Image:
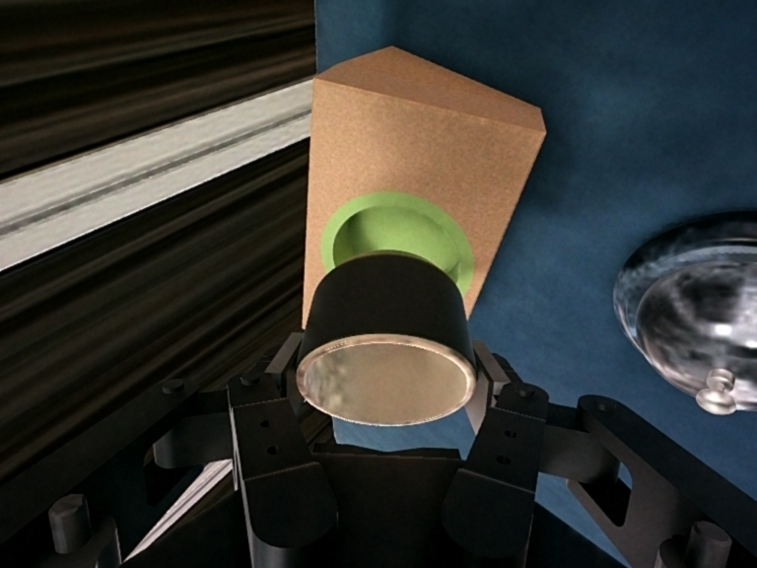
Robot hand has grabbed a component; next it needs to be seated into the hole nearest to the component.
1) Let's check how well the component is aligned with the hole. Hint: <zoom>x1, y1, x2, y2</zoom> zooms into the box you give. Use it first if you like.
<zoom>200, 60, 590, 450</zoom>
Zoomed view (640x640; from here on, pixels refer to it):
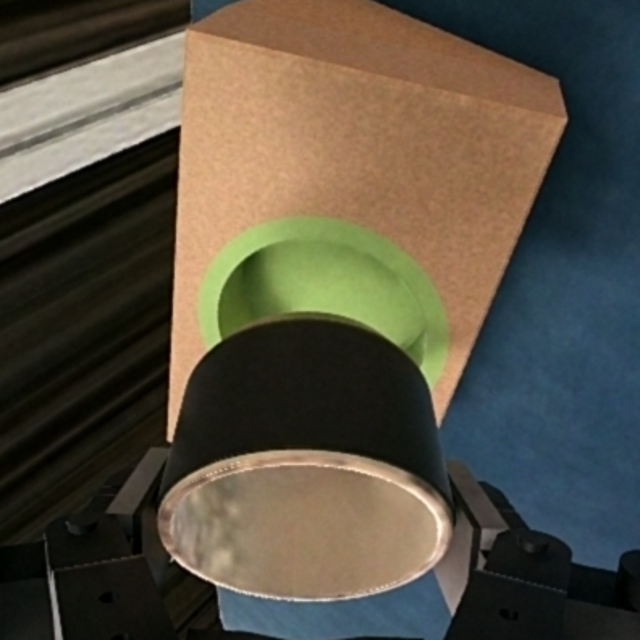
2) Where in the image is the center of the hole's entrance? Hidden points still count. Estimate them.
[318, 335]
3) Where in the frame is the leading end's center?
[307, 382]
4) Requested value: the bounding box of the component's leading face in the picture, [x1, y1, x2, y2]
[207, 307, 409, 442]
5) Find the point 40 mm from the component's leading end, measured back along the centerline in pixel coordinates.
[304, 533]
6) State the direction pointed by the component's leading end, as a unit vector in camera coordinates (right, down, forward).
[0.03, -0.74, 0.67]
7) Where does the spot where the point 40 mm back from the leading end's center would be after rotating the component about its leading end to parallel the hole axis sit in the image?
[262, 509]
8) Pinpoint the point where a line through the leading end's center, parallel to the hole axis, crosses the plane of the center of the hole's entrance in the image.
[333, 311]
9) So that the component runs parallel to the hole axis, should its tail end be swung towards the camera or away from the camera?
towards
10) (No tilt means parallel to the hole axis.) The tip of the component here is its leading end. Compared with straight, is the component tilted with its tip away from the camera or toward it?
It's tilted with its tip toward the camera.
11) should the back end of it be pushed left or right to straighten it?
left
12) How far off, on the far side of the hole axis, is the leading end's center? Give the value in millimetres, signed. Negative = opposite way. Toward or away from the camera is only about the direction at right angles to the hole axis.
-9.6
